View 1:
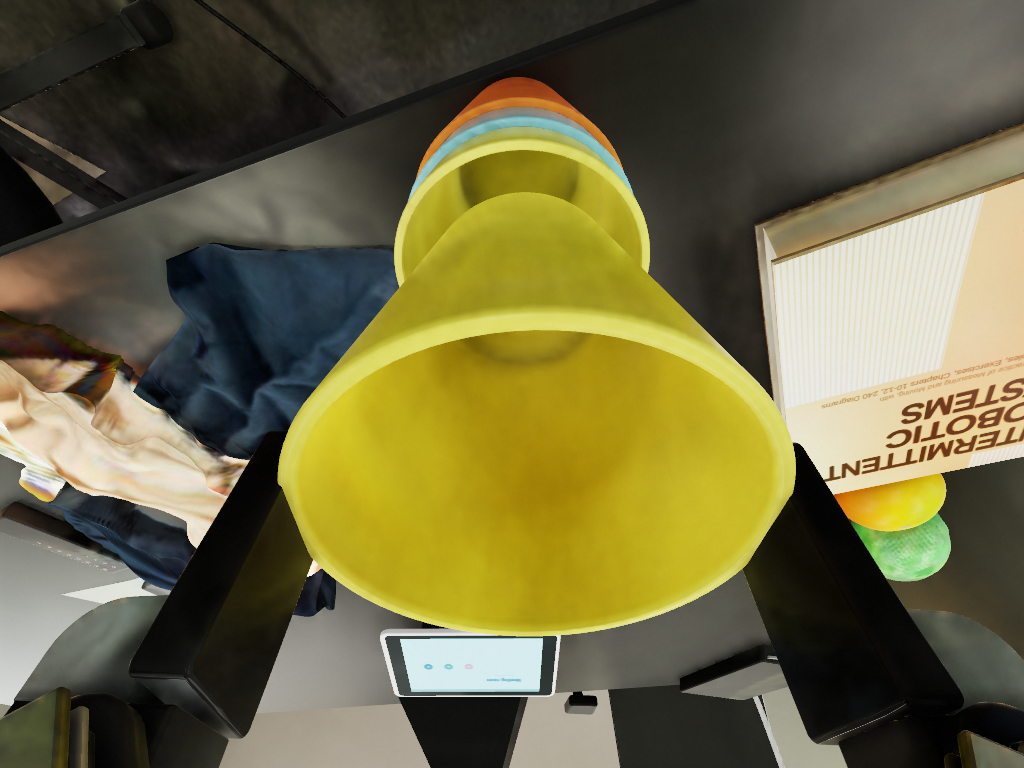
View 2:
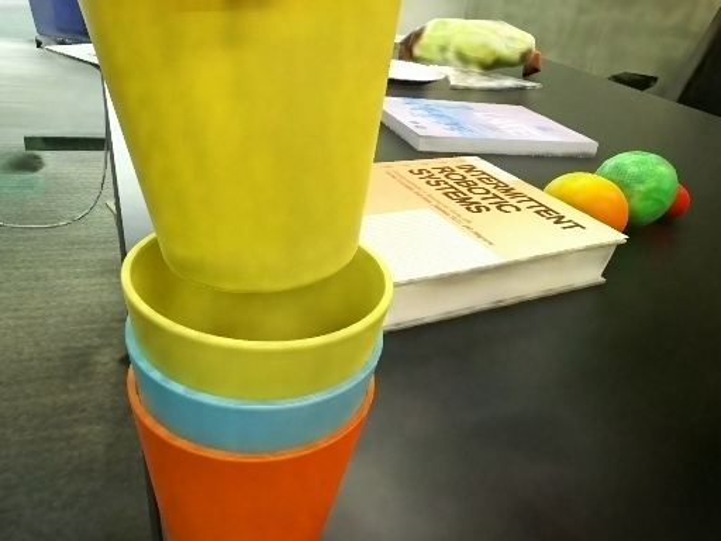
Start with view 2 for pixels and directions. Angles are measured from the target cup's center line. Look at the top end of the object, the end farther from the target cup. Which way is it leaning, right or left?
Left
